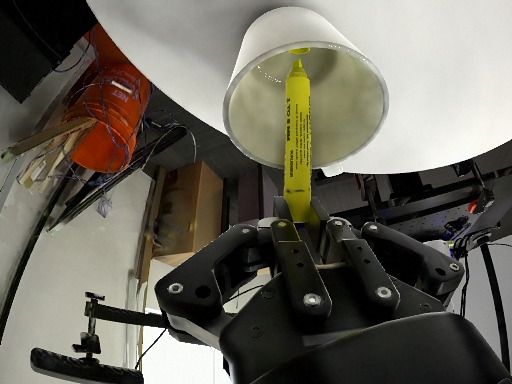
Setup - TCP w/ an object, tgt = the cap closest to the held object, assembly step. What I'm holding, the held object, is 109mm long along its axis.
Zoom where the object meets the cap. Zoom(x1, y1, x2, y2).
zoom(250, 20, 350, 120)
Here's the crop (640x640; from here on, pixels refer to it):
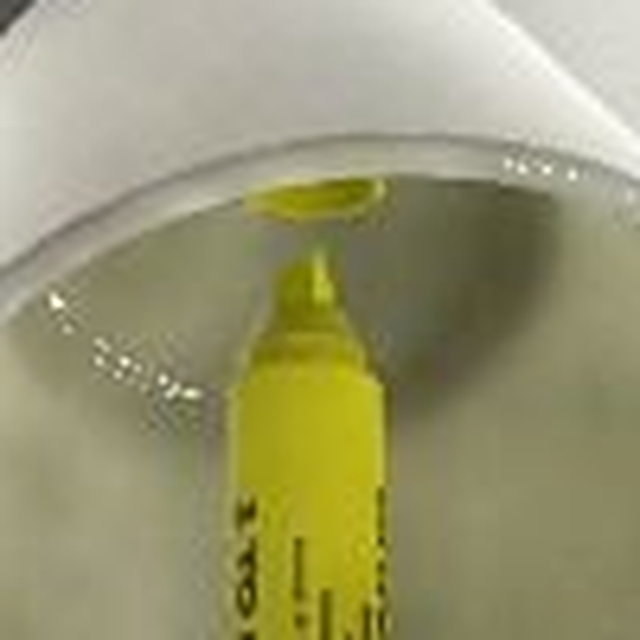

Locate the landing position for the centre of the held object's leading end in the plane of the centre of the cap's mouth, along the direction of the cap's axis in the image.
[303, 198]

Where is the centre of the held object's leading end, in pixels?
[304, 252]

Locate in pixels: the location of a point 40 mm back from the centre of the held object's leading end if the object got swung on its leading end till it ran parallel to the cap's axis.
[309, 609]

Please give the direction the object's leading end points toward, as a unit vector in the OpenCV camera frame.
[0.01, -1.00, -0.08]

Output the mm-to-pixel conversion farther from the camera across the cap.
3.8

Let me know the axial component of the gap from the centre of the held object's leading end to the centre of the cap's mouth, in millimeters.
7 mm

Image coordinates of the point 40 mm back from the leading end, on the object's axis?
[312, 606]

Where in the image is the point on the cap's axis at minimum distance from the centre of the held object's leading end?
[307, 244]

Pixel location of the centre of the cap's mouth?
[305, 189]

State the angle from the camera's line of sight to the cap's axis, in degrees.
65°

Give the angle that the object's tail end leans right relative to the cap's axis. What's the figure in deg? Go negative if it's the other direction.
0

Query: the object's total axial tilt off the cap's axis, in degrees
2°
